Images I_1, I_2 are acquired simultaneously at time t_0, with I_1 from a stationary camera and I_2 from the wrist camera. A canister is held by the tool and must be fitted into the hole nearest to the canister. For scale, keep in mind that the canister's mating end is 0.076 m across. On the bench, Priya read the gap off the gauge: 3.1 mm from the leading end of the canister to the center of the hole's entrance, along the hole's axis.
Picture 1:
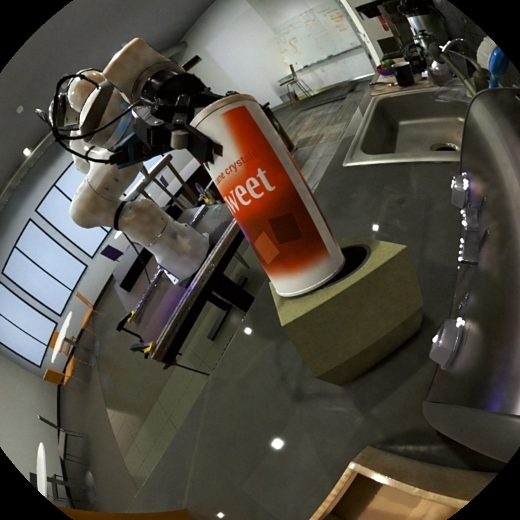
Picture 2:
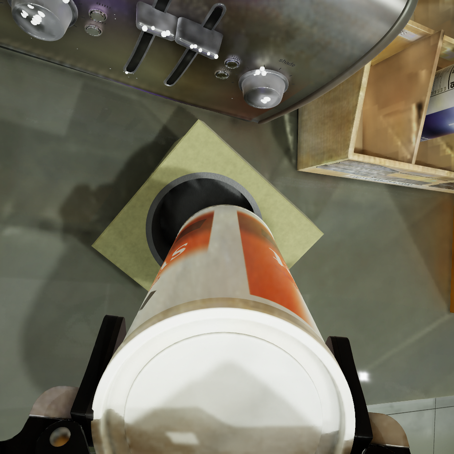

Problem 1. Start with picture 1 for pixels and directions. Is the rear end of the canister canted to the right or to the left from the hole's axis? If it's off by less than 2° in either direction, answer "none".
none
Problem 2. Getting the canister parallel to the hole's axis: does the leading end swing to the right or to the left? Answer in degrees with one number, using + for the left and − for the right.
-1.1
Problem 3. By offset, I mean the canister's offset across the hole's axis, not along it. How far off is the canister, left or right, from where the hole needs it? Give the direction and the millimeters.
23 mm left
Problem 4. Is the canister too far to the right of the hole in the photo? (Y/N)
N
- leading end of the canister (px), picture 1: (310, 274)
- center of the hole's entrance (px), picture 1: (331, 265)
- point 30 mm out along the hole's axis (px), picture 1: (318, 239)
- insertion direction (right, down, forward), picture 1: [0.50, 0.85, 0.17]
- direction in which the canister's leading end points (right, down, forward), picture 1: [0.49, 0.85, 0.19]
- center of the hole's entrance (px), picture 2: (204, 231)
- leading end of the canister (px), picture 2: (224, 255)
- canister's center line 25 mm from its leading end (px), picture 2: (224, 265)
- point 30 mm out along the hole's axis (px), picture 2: (202, 242)
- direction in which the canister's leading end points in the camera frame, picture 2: [0.00, -0.22, 0.98]
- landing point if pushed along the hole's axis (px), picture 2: (224, 253)
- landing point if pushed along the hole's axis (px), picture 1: (311, 276)
